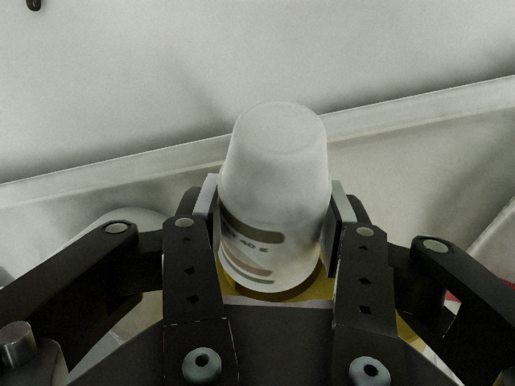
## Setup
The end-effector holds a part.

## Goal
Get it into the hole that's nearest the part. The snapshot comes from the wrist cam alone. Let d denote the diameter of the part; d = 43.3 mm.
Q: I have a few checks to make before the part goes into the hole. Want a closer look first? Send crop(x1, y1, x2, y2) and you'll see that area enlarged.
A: crop(110, 50, 400, 340)
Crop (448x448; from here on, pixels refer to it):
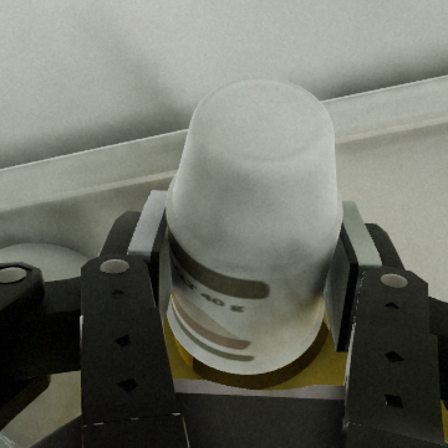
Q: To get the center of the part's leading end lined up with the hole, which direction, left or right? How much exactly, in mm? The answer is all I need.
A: right, 1 mm
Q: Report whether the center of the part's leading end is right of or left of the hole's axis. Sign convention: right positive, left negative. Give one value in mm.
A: -1
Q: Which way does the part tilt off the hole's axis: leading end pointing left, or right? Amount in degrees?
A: left, 11 degrees
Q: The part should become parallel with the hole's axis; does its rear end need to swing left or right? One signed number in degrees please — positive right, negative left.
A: -11
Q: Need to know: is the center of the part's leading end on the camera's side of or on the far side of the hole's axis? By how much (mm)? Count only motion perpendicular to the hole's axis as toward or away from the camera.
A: 0 mm
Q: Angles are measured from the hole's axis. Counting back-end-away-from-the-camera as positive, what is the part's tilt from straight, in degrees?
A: -3 degrees
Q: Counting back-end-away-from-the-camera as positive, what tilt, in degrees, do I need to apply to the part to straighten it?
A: 3 degrees
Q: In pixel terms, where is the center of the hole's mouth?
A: (250, 314)
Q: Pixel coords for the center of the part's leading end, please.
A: (244, 301)
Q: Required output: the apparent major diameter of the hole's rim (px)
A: 159 px
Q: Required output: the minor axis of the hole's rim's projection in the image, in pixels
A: 139 px
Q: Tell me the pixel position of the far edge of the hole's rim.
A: (231, 252)
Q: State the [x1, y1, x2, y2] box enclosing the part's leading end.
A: [166, 238, 322, 376]
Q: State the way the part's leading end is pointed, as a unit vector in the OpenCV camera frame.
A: [-0.03, 0.60, 0.80]
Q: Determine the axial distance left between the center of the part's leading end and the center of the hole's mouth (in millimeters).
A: 7 mm
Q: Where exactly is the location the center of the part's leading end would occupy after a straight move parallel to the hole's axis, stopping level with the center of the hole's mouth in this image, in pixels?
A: (248, 314)
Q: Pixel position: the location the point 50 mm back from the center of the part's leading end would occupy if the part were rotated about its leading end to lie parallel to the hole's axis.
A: (208, 185)
